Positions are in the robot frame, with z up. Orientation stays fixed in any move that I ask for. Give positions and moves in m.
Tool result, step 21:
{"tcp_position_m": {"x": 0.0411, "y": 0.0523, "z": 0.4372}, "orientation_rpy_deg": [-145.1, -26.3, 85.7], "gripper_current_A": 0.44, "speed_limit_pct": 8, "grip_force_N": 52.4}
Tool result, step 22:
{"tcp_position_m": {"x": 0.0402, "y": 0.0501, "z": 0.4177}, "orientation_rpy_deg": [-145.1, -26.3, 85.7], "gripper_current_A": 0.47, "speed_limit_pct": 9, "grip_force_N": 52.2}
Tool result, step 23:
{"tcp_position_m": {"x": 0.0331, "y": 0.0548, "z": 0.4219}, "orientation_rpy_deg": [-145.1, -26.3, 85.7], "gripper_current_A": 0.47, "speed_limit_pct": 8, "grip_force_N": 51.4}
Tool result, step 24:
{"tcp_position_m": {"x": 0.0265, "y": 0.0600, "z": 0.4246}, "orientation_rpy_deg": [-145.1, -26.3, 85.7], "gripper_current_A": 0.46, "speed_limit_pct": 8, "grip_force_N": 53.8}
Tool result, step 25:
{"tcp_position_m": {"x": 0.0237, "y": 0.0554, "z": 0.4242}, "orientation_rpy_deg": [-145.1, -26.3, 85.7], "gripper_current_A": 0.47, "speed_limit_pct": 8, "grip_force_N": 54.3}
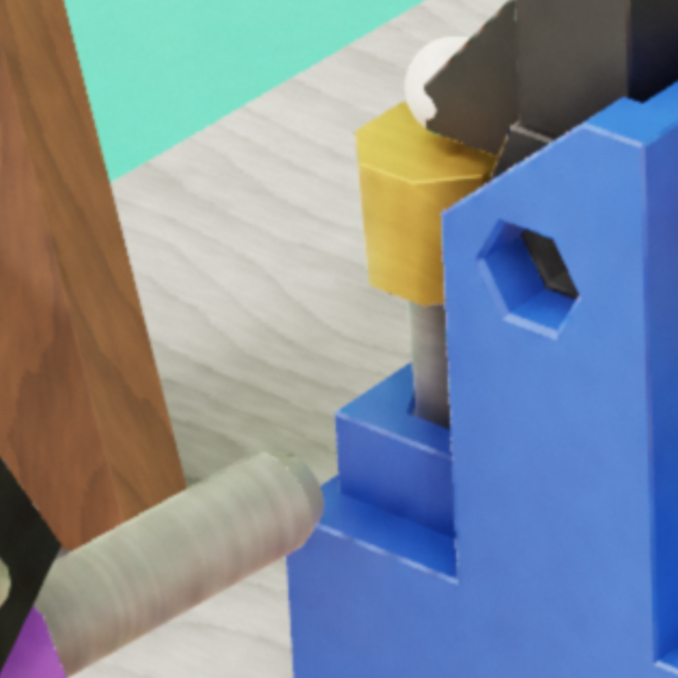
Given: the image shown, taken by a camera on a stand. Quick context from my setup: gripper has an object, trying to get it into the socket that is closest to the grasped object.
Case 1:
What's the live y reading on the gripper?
0.0554 m
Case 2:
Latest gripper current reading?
0.47 A
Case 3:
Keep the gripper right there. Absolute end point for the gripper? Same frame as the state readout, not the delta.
{"x": 0.0237, "y": 0.0554, "z": 0.4242}
